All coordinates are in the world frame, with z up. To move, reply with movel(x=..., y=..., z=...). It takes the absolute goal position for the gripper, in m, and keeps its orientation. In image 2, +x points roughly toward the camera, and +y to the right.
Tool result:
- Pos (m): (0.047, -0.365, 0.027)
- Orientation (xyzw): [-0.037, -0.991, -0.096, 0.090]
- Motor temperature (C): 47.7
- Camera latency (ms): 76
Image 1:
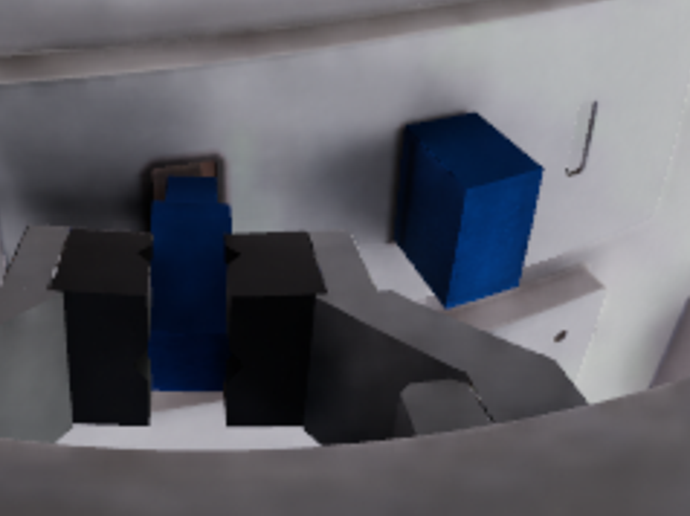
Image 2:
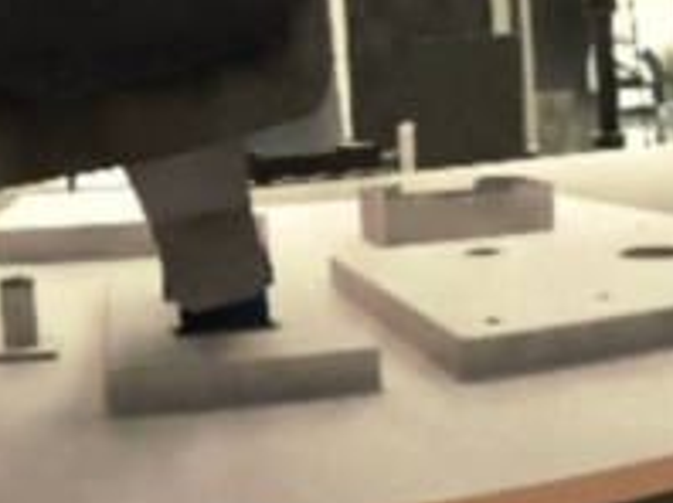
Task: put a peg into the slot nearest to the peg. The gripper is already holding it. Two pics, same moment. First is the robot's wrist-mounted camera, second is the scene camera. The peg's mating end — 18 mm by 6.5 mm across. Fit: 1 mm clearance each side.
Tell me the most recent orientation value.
[-0.037, -0.991, -0.096, 0.090]
